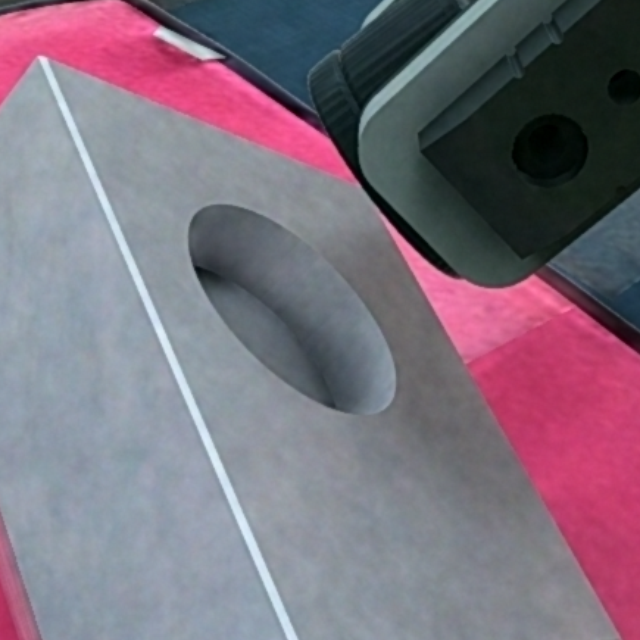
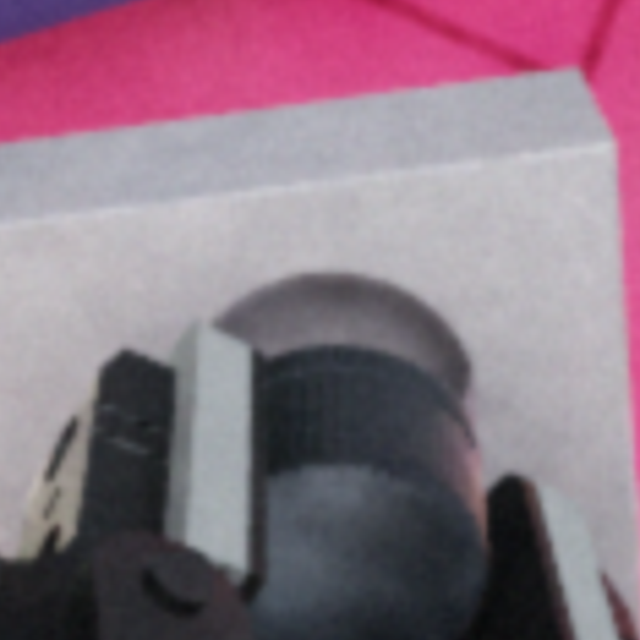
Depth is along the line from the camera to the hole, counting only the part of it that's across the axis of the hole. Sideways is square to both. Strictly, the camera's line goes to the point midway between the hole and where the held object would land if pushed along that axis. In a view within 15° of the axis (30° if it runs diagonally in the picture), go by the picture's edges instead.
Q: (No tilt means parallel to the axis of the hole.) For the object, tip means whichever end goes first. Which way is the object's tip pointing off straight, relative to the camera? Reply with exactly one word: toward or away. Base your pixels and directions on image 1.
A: toward
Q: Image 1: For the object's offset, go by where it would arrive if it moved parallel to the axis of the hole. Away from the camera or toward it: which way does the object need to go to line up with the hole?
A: away
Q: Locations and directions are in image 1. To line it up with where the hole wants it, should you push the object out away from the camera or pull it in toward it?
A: Push out
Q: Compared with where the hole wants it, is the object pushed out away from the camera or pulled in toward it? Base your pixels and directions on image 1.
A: Pulled in
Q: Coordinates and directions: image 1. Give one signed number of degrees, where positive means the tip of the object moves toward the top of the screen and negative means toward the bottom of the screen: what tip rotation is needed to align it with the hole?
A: -7
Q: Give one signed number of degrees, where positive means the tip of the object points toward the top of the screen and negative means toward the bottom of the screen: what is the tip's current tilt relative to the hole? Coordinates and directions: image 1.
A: 7
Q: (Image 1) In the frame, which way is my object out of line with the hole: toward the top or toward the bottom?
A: top
